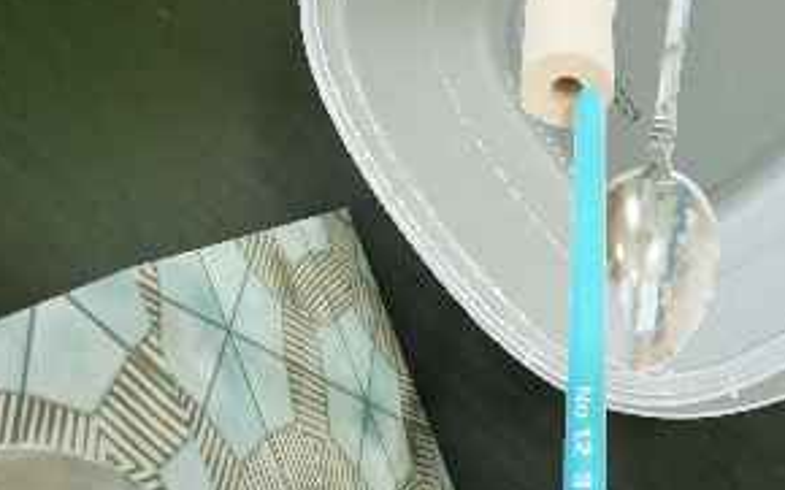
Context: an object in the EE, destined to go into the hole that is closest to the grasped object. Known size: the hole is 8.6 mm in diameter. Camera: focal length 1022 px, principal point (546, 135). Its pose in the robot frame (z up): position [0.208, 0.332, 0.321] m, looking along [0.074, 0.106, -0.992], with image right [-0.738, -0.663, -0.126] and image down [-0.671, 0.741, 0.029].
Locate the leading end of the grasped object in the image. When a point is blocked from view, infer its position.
(590, 97)
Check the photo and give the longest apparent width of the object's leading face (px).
29 px
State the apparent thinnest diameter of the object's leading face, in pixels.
23 px
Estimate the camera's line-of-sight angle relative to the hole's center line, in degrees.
36°
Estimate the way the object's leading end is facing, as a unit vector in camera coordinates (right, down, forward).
[0.04, -0.65, 0.76]
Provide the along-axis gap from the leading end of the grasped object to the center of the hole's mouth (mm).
2.2 mm
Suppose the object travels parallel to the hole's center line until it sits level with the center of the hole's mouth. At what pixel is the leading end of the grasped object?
(589, 92)
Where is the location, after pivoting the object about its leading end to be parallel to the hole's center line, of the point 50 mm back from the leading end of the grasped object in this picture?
(591, 239)
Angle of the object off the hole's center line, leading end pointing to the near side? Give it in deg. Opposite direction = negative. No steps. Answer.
2
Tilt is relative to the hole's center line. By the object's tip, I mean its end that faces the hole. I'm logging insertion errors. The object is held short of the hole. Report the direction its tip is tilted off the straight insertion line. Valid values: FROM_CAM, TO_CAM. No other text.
TO_CAM
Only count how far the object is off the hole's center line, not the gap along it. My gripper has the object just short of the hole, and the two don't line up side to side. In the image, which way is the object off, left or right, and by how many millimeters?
Right, 5.7 mm
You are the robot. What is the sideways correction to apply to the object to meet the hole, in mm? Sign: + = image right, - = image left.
-5.7 mm
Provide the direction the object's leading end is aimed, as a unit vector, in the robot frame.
[0.46, -0.43, -0.78]
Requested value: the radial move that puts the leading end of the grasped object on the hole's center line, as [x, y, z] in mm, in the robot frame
[4.5, 3.4, 0.9]
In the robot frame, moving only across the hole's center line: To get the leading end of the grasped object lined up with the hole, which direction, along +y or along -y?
+y
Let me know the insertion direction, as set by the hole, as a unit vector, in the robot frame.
[0.45, -0.40, -0.80]
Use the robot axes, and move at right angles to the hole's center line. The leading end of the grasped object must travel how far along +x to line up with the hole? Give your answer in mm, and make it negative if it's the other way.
4.5
